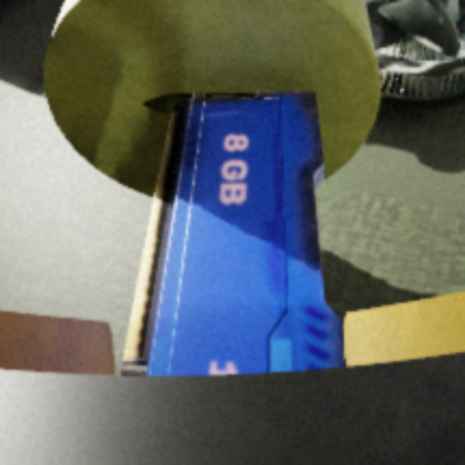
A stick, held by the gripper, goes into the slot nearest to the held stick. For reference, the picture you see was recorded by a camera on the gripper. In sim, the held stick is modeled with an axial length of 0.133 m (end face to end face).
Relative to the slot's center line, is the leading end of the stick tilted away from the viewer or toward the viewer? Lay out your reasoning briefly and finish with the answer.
Leading end at (244, 99)
50 mm back along its center line: (237, 244)
If it were straight, that would be at (240, 279)
The difference has a component of 29.7 px toward the viewer
At about 3.0 px/mm, that's 29.7 / 3.0 = 9.9 mm
Its tail end leans asin(9.9 / 50) = 11° that way, so its leading end points away from the viewer
=> away
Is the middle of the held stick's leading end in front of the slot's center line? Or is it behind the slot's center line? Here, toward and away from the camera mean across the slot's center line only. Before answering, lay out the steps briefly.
Leading end at (244, 99), slot at (210, 104)
Gap along the axis ≈ 6.0 mm
Pushed straight in, it lands at (244, 83)
Its miss has a component of 23.3 px toward the viewer
Scale that way ≈ 2.98 px/mm
Offset = 23.3 / 2.98 = 7.8 mm
=> in front
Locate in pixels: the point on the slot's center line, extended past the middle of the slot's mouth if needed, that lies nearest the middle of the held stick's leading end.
(209, 121)
